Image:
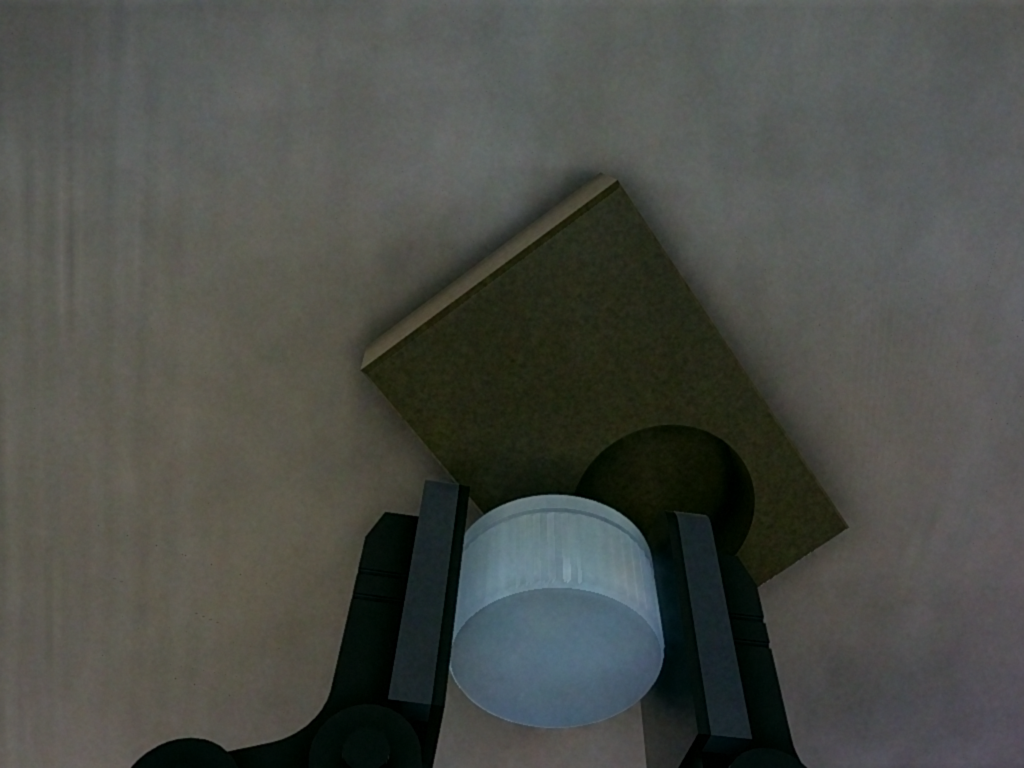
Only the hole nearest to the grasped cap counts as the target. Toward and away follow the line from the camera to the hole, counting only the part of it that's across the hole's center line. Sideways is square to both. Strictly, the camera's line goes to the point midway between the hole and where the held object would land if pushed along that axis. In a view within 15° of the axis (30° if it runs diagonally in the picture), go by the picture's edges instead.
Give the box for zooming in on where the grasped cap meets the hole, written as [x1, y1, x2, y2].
[180, 148, 800, 768]
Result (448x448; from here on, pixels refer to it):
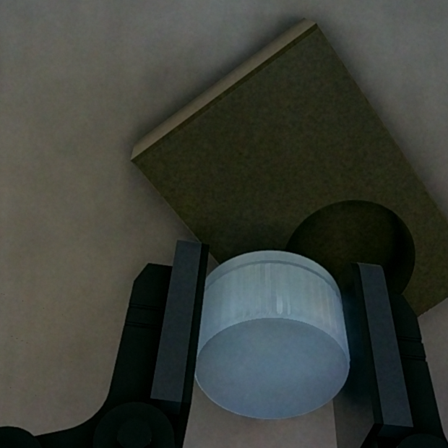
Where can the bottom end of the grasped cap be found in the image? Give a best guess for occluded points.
(269, 304)
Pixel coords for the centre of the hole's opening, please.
(349, 263)
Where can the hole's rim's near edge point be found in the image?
(327, 205)
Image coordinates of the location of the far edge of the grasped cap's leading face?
(293, 350)
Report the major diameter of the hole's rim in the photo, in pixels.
136 px
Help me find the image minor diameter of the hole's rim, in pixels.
119 px
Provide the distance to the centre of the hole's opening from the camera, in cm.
15.7 cm
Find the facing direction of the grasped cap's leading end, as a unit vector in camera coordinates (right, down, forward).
[0.01, -0.55, 0.84]
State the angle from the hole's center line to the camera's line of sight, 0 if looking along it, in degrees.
30°
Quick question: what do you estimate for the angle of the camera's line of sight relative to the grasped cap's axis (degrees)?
45°
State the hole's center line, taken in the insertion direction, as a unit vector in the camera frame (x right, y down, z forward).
[-0.09, -0.31, 0.95]
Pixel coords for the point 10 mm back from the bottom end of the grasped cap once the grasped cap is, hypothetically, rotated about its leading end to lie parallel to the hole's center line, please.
(275, 330)
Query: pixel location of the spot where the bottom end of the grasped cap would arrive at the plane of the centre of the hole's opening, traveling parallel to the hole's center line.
(260, 269)
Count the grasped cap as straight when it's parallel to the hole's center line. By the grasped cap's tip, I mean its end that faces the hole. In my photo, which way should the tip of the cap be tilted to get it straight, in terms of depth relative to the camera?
Away from the camera
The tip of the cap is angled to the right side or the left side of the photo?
It is angled to the right side.
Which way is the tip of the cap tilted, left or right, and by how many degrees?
Right, 11 degrees
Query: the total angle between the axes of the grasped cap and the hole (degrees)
16°
